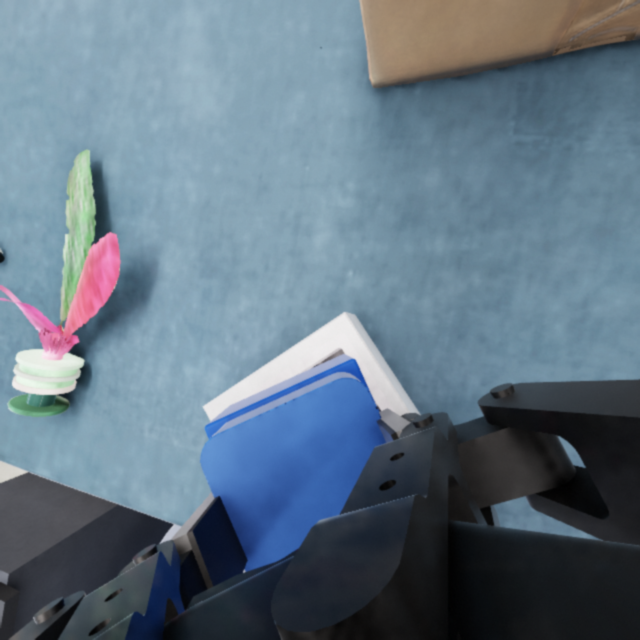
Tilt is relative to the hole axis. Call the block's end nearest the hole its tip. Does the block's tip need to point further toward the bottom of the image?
No
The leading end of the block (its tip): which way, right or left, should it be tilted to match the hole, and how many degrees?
Right, 15°
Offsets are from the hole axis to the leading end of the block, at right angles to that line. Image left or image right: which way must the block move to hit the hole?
Image right
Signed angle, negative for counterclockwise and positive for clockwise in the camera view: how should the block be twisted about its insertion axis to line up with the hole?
-9°
